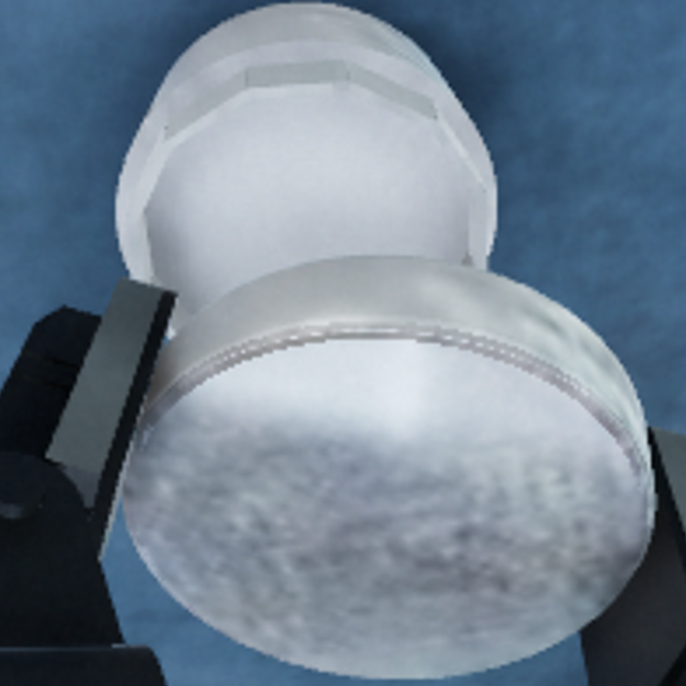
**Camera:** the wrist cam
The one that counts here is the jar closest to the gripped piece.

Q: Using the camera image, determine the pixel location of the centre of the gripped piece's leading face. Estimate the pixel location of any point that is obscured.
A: (390, 454)
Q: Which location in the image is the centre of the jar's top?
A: (310, 251)
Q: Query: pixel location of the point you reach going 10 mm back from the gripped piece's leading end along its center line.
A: (385, 522)
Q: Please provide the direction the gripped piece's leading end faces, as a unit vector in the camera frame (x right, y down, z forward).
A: [0.06, -0.60, 0.80]
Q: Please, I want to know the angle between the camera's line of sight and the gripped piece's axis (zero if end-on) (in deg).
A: 46
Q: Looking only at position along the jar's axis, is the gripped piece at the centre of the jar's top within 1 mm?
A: No
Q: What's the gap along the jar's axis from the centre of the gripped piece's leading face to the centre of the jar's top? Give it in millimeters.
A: 39.0 mm
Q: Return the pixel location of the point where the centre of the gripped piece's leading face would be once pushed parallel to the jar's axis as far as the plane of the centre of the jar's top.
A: (364, 273)
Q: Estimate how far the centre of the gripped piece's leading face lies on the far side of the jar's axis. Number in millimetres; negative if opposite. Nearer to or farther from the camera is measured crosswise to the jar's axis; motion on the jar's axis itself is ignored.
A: 4.4
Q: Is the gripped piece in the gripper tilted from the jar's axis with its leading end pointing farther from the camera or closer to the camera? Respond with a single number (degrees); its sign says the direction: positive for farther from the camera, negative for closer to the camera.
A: -5
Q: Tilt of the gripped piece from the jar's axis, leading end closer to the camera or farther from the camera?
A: Closer
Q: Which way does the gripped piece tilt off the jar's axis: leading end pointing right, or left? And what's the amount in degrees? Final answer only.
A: 8 degrees right
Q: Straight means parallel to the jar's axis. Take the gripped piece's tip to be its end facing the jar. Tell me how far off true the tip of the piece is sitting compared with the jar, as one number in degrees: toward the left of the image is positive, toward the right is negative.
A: -8°
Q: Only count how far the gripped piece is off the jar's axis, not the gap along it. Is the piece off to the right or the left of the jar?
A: It's off to the right.
